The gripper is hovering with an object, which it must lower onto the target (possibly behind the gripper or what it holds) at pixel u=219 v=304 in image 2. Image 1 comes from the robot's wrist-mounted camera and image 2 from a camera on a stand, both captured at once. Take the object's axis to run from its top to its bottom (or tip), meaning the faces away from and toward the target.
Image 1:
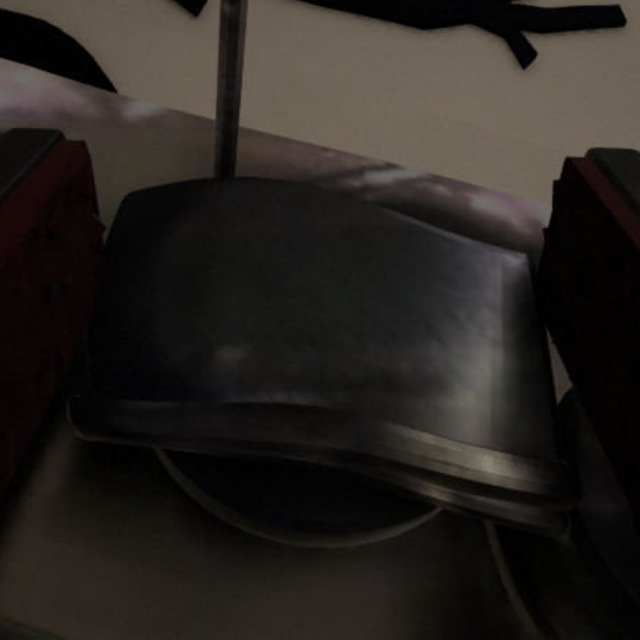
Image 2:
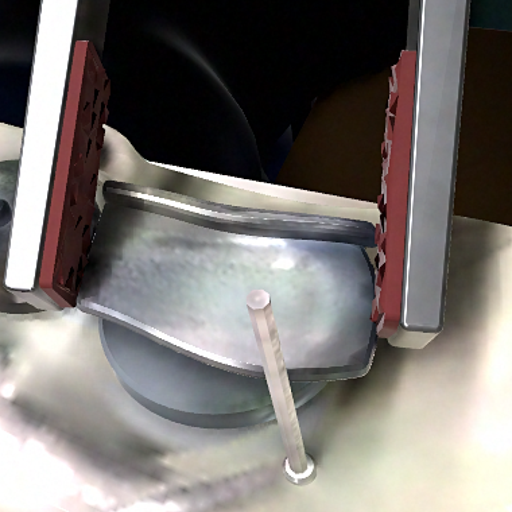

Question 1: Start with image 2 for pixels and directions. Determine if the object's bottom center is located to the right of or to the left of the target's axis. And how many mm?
right, 1 mm
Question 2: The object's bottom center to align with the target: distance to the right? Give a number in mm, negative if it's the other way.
-1
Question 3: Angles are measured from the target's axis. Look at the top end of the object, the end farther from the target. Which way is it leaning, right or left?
Right
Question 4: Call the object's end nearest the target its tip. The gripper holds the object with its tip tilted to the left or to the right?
The tip is tilted to the left.
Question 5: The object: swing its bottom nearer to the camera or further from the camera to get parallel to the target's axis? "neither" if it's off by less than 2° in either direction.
further
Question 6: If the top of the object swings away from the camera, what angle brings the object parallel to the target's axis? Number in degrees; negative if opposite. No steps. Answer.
-5
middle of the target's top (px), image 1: (330, 350)
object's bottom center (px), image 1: (330, 329)
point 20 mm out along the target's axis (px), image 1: (364, 237)
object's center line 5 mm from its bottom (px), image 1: (331, 308)
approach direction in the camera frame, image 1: [-0.16, 0.54, 0.83]
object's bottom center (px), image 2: (219, 286)
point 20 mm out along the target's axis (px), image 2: (198, 229)
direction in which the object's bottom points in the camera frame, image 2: [0.11, 0.71, 0.70]
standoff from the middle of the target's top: 5 mm
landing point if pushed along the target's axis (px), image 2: (223, 303)
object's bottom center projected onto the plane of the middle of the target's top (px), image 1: (323, 351)
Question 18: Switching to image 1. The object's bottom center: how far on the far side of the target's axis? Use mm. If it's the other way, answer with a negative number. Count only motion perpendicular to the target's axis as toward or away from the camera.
0
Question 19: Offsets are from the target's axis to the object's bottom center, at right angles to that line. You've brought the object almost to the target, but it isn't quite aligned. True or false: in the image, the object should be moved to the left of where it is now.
False
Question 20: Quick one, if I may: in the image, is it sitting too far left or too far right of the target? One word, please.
left
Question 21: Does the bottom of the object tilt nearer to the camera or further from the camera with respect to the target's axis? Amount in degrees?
further, 9°
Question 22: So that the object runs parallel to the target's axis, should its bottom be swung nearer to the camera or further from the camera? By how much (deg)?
nearer, 9°
